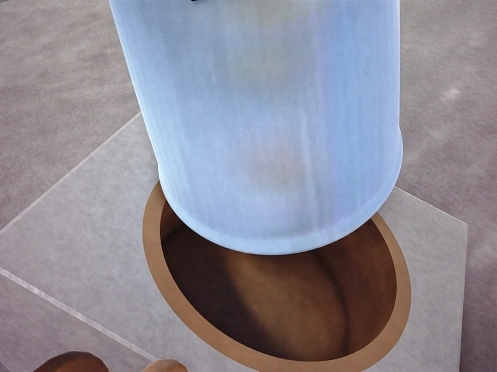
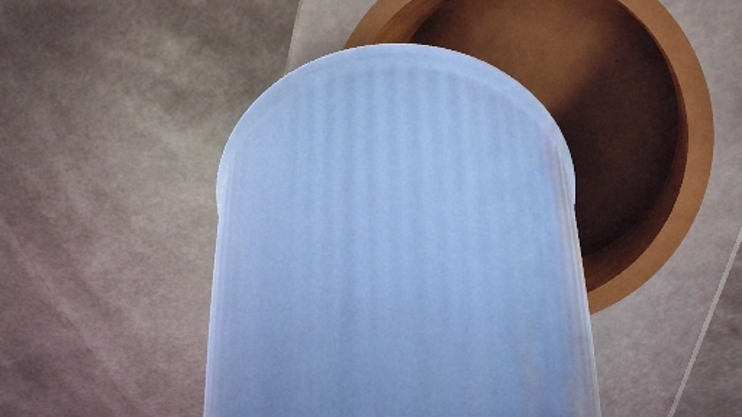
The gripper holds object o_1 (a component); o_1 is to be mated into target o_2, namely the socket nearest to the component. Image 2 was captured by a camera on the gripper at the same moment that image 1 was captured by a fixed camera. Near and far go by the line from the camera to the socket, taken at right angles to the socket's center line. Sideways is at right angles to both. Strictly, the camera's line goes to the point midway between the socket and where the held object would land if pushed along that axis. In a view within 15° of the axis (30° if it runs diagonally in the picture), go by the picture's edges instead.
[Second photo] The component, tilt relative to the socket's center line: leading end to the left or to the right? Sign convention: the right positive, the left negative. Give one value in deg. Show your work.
Leading end at (395, 206)
50 mm back along its center line: (399, 362)
If it were straight, that would be at (321, 264)
The difference has a component of 68.1 px to the right
At about 5.23 px/mm, that's 68.1 / 5.23 = 13.0 mm
Its rear end leans asin(13.0 / 50) = 15° that way, so its leading end points to the left
Final answer: -15
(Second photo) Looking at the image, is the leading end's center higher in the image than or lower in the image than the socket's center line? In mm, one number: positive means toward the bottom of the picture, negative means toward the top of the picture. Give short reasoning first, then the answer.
Leading end at (395, 206), socket at (504, 144)
Gap along the axis ≈ 20.9 mm
Pushed straight in, it lands at (416, 190)
Its miss has a component of 49.7 px toward the bottom of the picture
Scale that way ≈ 3.87 px/mm
Offset = 49.7 / 3.87 = 12.8 mm
Final answer: 12.8
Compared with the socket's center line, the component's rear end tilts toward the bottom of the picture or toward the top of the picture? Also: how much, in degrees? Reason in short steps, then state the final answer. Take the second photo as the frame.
Leading end at (395, 206)
50 mm back along its center line: (399, 362)
If it were straight, that would be at (321, 264)
The difference has a component of 101.8 px toward the bottom of the picture
At about 5.17 px/mm, that's 101.8 / 5.17 = 19.7 mm
Its rear end leans asin(19.7 / 50) = 23° that way, so its leading end points toward the top of the picture
Final answer: Down, 23 degrees
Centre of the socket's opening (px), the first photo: (283, 241)
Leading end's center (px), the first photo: (276, 145)
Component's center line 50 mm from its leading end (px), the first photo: (258, 28)
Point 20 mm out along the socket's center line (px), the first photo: (305, 203)
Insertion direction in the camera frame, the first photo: [-0.30, 0.67, 0.67]
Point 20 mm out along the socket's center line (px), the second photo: (492, 156)
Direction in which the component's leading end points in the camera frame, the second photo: [0.01, -0.59, 0.81]
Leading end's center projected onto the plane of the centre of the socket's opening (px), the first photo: (257, 186)
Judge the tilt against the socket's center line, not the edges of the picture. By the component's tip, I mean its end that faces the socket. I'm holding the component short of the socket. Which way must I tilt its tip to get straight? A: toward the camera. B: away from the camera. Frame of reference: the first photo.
A
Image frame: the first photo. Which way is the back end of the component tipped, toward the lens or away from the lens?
Toward the lens
